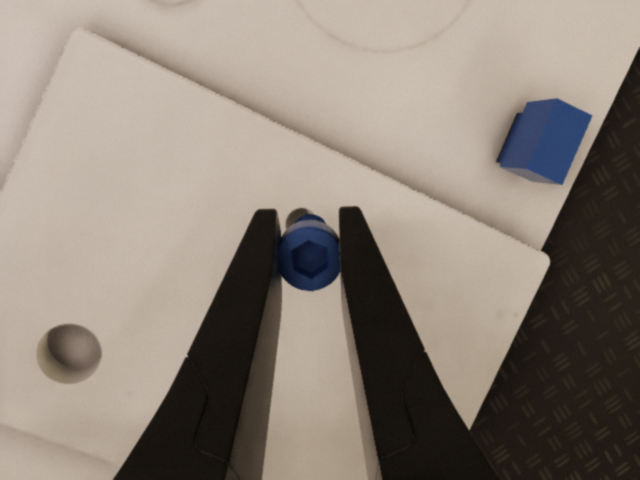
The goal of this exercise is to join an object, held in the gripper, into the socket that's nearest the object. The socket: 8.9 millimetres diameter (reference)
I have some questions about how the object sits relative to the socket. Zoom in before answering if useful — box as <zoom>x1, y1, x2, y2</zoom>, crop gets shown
<zoom>220, 140, 350, 270</zoom>
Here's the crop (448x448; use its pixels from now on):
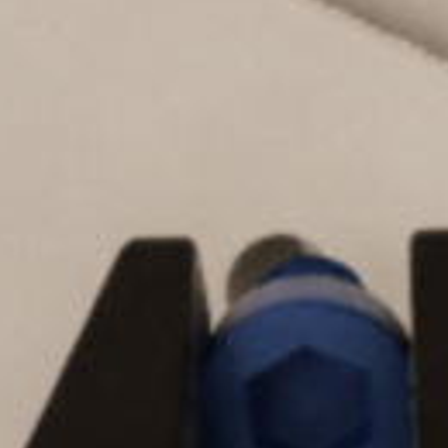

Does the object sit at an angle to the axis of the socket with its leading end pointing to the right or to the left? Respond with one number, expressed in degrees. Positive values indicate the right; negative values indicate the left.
9

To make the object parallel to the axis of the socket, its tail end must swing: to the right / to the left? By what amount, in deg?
right, 9°

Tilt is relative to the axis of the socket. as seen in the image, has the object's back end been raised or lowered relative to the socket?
it's been lowered.

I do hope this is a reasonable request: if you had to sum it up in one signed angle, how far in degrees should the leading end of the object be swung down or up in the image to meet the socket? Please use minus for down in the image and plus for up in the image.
-4°

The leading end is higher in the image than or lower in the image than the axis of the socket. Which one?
higher

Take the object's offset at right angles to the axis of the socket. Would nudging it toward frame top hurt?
Yes

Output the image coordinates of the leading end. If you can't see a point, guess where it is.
[310, 314]

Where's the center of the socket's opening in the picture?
[281, 289]

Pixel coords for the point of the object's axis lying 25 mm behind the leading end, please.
[309, 400]

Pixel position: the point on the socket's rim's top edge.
[281, 234]

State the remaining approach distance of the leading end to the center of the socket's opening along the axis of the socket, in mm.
Can't tell exactly when looking along the axis: roughly 22 to 42 mm. A side view would settle it.

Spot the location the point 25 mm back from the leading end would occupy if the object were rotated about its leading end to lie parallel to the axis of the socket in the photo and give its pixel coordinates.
[381, 367]

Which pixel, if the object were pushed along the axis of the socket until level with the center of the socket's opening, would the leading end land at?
[241, 261]

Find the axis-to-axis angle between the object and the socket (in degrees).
10°
